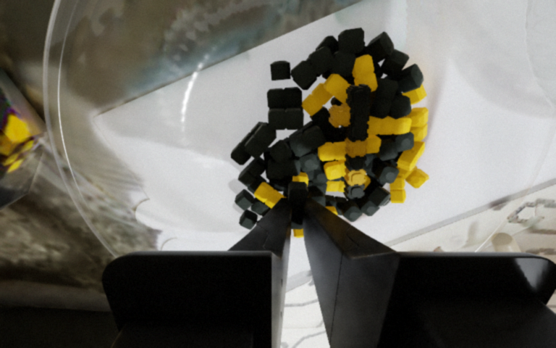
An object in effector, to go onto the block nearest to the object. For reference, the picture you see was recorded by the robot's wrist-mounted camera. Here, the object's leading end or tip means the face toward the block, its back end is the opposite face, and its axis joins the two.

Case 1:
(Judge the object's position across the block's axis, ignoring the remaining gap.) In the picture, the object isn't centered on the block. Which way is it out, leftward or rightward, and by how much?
Leftward, 3 mm
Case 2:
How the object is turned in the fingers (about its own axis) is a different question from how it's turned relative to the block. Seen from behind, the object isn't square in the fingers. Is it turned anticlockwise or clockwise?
clockwise
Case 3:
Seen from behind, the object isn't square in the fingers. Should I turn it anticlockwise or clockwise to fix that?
anticlockwise
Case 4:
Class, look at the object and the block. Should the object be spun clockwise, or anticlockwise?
clockwise
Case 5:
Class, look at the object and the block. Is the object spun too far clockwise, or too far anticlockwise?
anticlockwise
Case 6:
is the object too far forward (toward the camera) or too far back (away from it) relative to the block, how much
too far back, 2 mm
